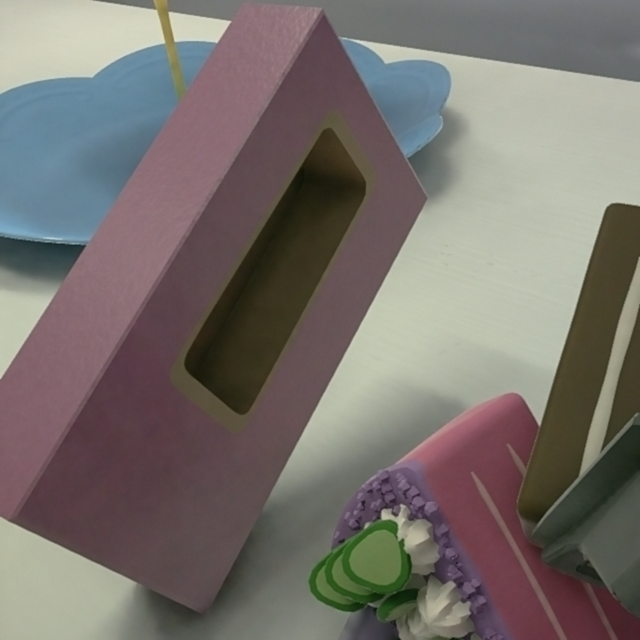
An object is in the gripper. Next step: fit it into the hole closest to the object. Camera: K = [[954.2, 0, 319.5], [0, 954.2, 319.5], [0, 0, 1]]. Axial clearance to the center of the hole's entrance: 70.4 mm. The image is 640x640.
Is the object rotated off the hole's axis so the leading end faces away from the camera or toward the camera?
Toward

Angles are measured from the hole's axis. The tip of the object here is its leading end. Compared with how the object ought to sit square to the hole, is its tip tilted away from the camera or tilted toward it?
Toward it

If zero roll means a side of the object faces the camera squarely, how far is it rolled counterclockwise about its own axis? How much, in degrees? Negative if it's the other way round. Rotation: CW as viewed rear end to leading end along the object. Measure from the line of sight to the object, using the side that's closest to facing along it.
-21

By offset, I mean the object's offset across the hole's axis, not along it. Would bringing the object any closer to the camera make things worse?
No

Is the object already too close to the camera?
No

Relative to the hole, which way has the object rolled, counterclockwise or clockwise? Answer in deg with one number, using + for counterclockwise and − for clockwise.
+1

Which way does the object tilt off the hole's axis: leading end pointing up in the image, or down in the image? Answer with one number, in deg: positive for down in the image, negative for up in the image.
+3
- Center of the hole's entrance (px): [283, 269]
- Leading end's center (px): [564, 368]
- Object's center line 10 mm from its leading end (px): [616, 381]
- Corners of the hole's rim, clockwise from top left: [325, 116], [371, 190], [244, 420], [179, 365]
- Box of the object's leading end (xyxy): [508, 203, 609, 538]
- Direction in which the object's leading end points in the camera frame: [-0.88, -0.22, 0.42]
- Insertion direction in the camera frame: [-0.79, -0.24, 0.57]
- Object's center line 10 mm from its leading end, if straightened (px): [613, 383]
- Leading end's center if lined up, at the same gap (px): [564, 347]
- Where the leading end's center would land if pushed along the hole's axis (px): [286, 287]
